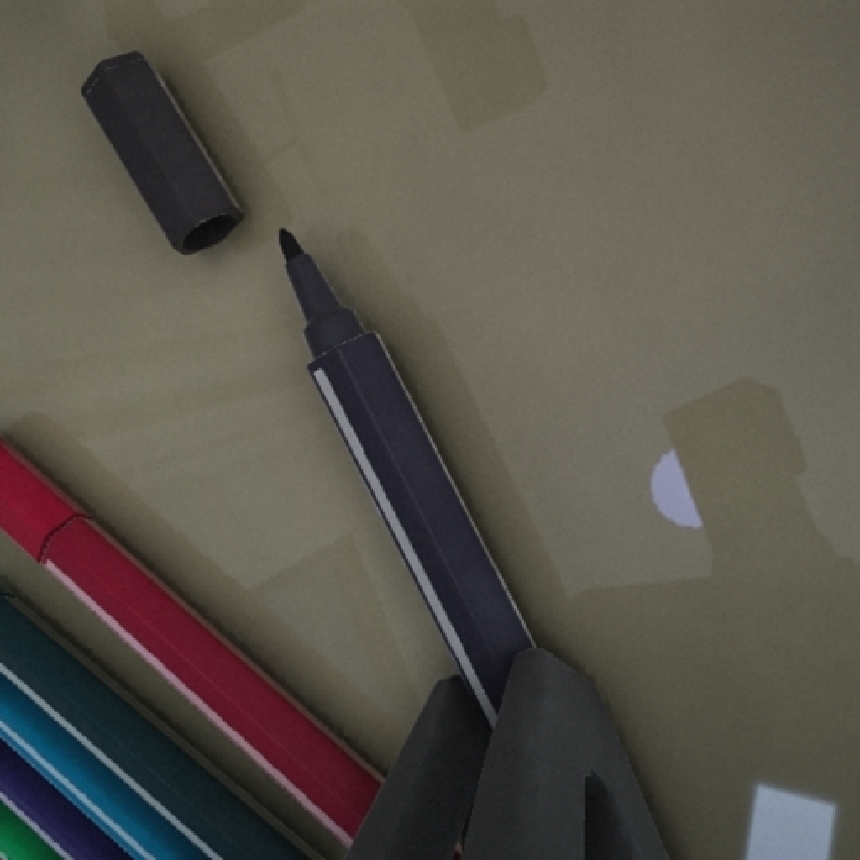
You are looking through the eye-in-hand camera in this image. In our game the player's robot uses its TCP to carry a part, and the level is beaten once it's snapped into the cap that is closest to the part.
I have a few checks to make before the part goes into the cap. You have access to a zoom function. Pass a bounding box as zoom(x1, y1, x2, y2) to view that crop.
zoom(0, 90, 510, 600)
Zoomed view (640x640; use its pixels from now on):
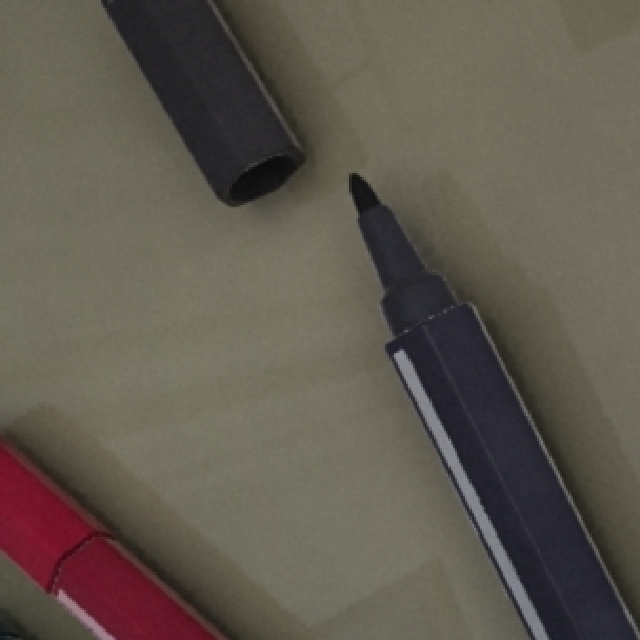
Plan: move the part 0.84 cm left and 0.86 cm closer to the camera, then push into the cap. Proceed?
Not yet. That move goes the wrong way. Tilt the part's tail end 4.4 degrees right and 4.7 degrees closer to the camera, pivoting on its leading end. Shift the part 0.84 cm left and 0.86 cm farther from the camera. Then slide it straight in.
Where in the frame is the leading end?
(351, 172)
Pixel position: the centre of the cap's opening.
(262, 178)
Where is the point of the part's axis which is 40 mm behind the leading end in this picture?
(527, 520)
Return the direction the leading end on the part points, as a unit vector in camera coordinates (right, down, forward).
[-0.45, -0.89, 0.01]
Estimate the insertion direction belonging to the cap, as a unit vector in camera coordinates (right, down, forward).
[-0.52, -0.85, 0.08]
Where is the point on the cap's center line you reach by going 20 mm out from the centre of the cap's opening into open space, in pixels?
(354, 331)
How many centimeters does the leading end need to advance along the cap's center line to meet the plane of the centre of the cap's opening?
0.76 cm
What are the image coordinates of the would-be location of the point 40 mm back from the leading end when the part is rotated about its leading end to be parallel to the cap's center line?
(554, 506)
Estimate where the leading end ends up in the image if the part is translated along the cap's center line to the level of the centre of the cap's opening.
(314, 110)
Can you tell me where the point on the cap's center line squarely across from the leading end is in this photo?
(297, 236)
